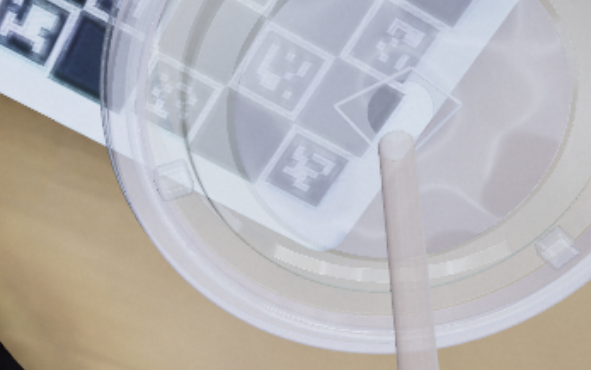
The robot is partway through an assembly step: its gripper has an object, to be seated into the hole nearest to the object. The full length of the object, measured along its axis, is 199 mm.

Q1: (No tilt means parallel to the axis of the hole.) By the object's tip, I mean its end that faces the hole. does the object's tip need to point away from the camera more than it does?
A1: yes
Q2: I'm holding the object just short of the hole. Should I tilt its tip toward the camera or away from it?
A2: Away from the camera.
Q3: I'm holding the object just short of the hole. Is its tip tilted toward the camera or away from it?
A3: Toward the camera.
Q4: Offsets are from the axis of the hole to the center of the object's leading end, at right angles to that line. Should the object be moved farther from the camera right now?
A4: Yes
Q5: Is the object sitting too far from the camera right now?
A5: No
